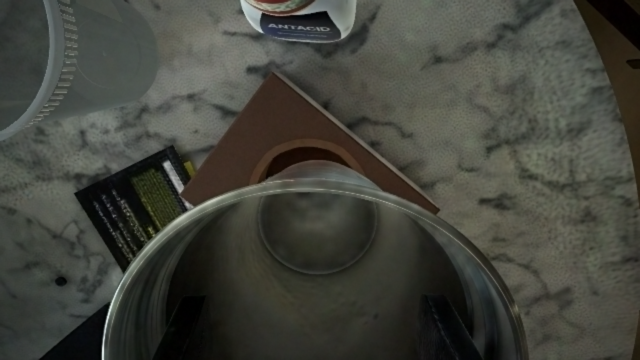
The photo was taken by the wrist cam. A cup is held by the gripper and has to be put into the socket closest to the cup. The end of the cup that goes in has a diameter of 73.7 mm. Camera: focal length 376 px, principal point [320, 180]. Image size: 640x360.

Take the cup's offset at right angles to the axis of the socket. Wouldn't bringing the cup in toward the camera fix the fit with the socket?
No

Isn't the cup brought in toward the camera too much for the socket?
Yes

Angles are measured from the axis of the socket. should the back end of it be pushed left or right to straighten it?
left

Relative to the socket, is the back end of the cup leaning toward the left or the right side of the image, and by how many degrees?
Toward the right side, 2 degrees

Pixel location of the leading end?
[318, 216]

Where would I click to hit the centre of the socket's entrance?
[308, 199]

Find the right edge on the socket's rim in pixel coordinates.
[362, 207]

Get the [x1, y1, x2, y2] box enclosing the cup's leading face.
[261, 160, 376, 270]

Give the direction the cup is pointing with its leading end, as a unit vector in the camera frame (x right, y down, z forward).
[0.00, -0.22, 0.97]

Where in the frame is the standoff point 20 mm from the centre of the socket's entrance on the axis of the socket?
[306, 207]

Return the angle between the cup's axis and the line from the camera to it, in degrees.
19

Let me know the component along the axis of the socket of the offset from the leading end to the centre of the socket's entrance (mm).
57

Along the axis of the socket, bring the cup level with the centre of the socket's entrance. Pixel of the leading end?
[321, 190]

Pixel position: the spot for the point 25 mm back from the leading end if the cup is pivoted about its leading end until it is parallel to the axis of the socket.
[317, 233]
